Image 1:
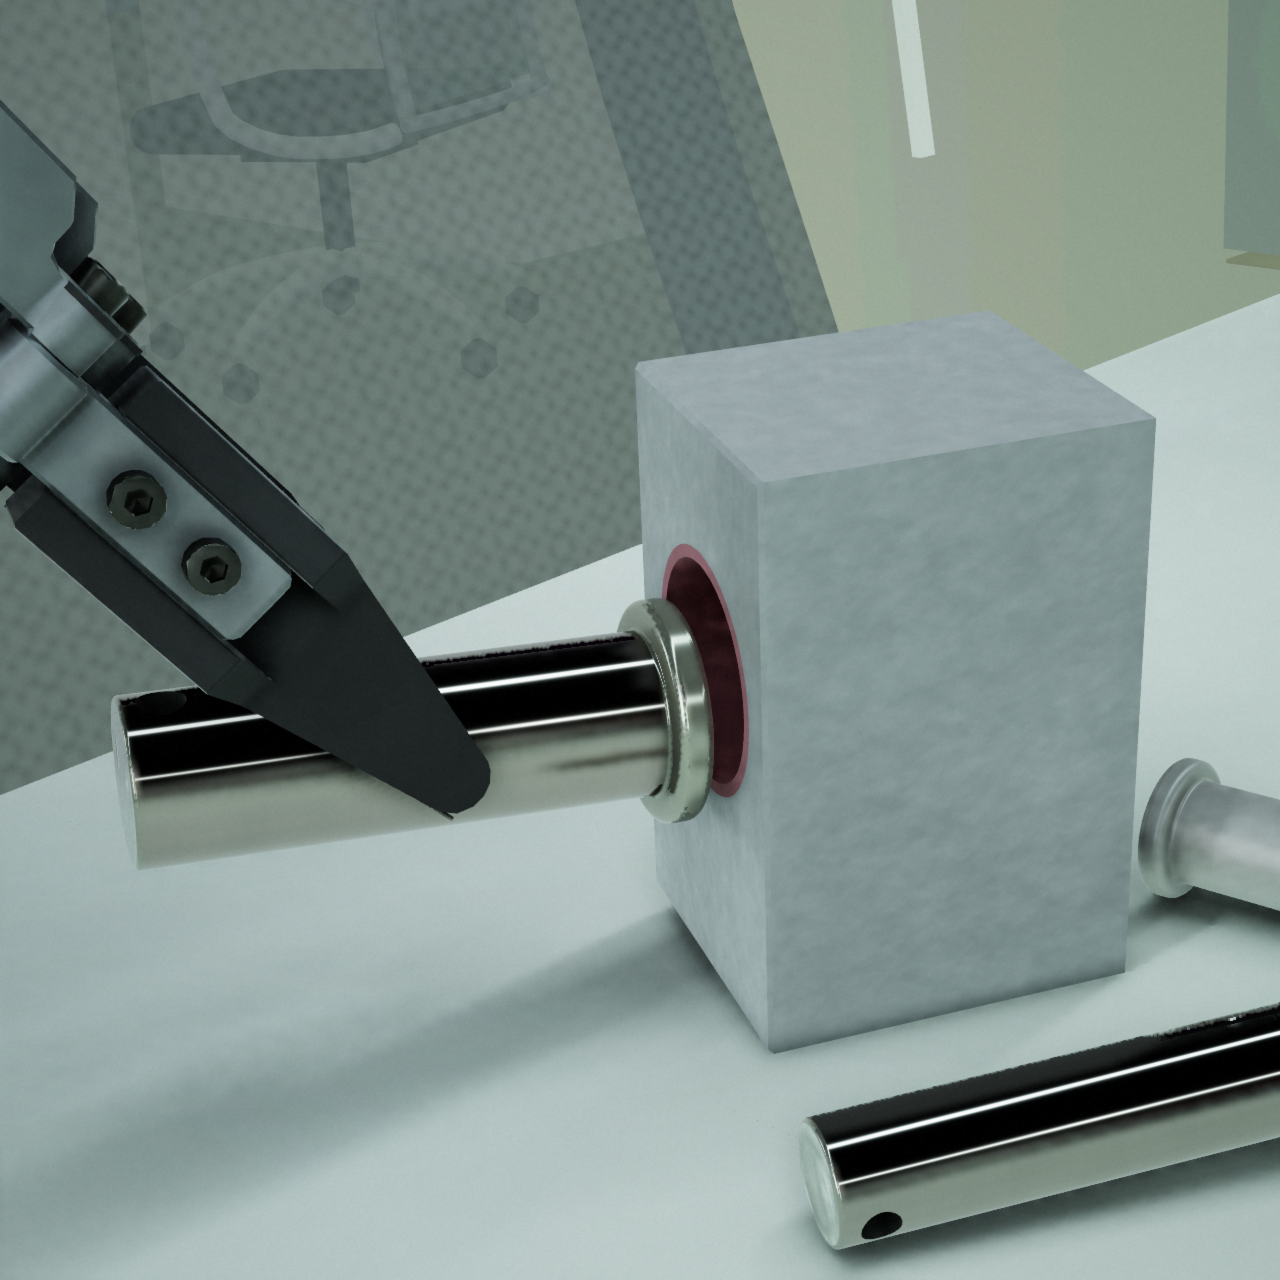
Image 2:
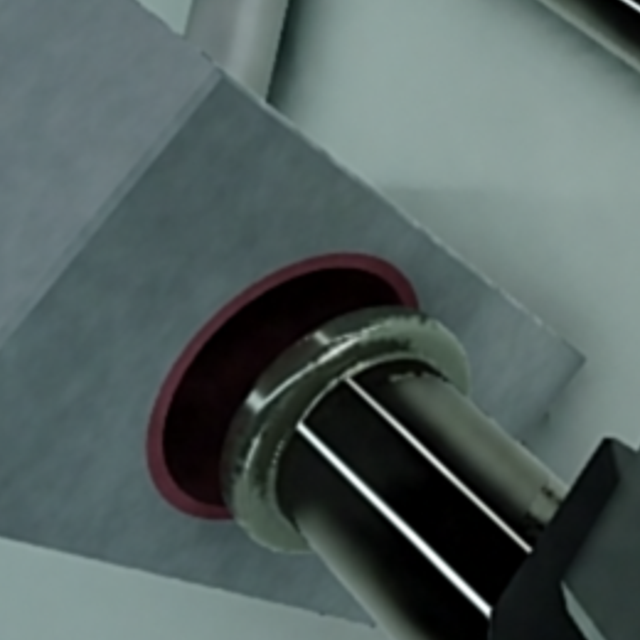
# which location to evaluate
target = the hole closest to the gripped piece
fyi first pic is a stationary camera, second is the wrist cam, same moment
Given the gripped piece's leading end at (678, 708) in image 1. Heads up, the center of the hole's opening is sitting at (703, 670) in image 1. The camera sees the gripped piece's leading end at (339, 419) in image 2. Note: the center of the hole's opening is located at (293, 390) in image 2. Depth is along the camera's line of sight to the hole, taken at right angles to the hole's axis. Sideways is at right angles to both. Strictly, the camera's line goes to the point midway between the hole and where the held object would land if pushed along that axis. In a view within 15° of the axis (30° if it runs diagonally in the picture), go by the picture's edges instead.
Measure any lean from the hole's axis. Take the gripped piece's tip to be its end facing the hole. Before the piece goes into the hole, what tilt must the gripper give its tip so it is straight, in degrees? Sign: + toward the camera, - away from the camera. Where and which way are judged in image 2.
+3°
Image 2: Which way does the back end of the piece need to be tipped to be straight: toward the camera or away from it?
The back end needs to be tipped away from the camera.
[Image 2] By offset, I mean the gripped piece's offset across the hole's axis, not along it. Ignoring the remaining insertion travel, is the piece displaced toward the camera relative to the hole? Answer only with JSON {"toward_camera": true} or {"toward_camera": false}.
{"toward_camera": false}
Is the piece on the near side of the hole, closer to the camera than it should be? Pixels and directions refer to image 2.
No
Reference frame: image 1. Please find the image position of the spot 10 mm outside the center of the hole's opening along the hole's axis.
(622, 685)
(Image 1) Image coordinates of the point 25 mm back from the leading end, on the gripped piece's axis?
(473, 736)
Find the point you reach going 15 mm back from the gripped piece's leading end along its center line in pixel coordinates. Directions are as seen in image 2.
(431, 512)
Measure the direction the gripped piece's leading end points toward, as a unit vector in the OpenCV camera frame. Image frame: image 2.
[-0.66, -0.49, 0.58]
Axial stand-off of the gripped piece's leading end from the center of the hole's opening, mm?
3.3 mm
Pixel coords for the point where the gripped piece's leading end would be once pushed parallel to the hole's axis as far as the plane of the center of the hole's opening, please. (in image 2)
(320, 400)
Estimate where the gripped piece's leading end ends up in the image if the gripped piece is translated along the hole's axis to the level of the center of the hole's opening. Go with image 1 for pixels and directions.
(705, 703)
